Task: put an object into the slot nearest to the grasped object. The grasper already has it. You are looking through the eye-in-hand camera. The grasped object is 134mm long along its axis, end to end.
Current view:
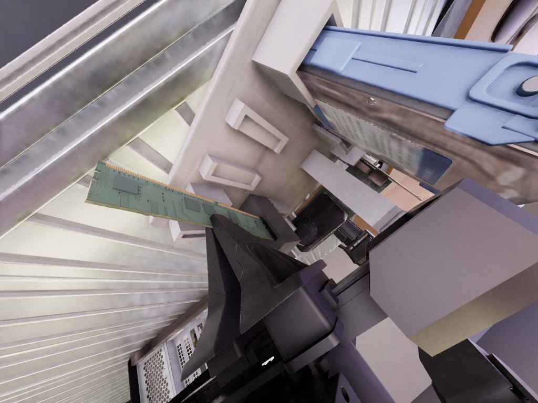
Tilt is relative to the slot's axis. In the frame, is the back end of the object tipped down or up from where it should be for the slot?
up
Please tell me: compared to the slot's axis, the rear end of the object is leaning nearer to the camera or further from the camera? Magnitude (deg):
Nearer, 2.9 degrees
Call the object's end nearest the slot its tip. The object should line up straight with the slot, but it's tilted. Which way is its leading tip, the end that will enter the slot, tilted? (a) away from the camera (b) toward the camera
a
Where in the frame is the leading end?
(266, 228)
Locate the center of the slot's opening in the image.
(267, 228)
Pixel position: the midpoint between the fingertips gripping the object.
(214, 218)
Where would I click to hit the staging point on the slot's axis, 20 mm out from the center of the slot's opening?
(255, 228)
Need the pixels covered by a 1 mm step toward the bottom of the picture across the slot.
0.9
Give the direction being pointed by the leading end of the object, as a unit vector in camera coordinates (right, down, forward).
[0.57, 0.29, 0.77]
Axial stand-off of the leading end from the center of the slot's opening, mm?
2.2 mm
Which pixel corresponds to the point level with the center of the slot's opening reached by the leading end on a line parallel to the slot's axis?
(267, 228)
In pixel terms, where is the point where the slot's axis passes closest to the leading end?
(266, 228)
